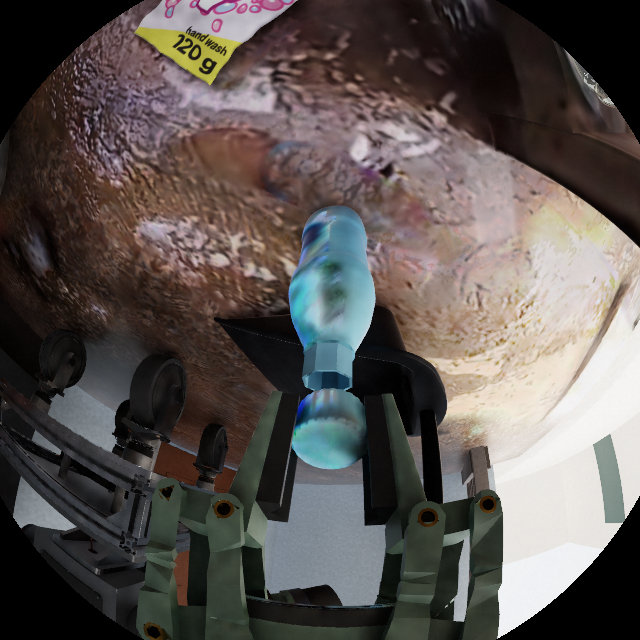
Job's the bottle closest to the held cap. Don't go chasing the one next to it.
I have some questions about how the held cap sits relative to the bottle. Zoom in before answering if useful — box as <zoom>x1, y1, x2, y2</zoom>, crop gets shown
<zoom>230, 310, 380, 460</zoom>
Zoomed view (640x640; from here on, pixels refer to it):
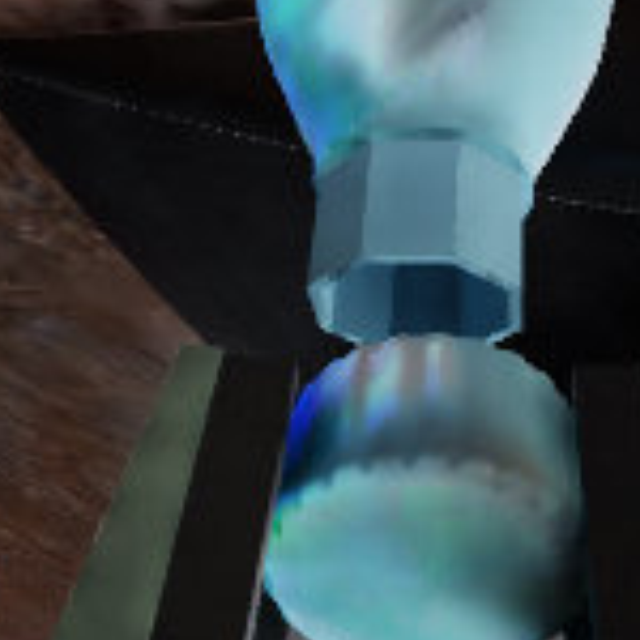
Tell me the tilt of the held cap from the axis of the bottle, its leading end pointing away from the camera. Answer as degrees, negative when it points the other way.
+31
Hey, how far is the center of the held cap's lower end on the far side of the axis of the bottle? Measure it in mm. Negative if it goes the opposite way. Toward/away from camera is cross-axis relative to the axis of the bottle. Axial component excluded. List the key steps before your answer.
Leading end at x=432, y=454, bottle at x=416, y=309
Gap along the axis ≈ 19.5 mm
Pushed straight on, it lands at x=441, y=297
Its miss has a component of 13.9 px nearer to the camera
Scale that way ≈ 4.1 px/mm
Offset = 13.9 / 4.1 = 3.4 mm
Answer: -3.4
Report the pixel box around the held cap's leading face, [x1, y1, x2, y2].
[284, 330, 581, 559]
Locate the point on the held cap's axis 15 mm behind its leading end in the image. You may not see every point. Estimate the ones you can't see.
x=427, y=549
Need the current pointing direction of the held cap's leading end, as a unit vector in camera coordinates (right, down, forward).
[0.07, -0.28, 0.96]
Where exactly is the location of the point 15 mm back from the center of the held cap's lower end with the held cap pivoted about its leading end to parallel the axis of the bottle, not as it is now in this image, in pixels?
x=424, y=588
